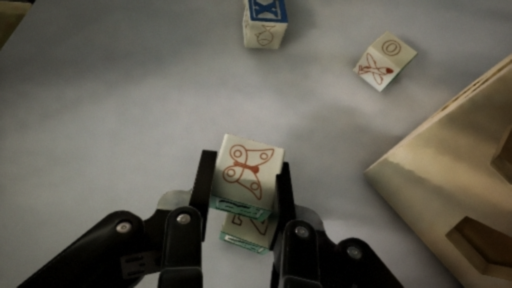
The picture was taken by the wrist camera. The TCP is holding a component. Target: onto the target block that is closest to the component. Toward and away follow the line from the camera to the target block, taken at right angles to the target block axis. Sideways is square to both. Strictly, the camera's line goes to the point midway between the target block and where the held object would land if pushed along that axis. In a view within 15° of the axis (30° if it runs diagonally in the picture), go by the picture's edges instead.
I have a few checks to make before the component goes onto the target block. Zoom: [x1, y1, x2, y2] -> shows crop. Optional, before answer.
[160, 68, 380, 288]
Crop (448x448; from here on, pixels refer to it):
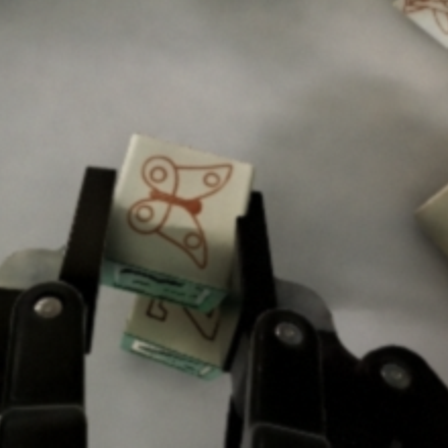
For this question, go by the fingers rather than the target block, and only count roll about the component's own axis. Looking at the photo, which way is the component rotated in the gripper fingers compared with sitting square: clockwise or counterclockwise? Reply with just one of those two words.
clockwise
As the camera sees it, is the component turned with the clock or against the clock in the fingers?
with
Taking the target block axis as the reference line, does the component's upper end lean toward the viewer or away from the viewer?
toward
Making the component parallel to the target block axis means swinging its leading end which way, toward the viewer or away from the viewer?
toward
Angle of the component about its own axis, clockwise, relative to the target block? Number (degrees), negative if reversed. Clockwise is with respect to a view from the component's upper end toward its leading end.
-5.4
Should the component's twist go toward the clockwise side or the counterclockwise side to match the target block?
clockwise
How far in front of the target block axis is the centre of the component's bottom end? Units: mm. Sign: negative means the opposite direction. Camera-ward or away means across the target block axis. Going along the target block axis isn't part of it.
-7.8
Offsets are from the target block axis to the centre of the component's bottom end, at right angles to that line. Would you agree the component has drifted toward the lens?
No
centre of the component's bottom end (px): (167, 243)
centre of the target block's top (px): (194, 296)
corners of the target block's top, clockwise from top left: (161, 225), (261, 262), (230, 373), (121, 333)
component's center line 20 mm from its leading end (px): (176, 221)
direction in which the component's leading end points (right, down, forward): [-0.15, 0.39, 0.91]
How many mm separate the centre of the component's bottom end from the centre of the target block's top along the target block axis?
Unclear from nearly end-on: probably 0 to 14 mm. A side view would help.
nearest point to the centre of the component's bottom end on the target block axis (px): (197, 291)
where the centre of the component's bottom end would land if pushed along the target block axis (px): (165, 249)
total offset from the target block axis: 15.0 mm
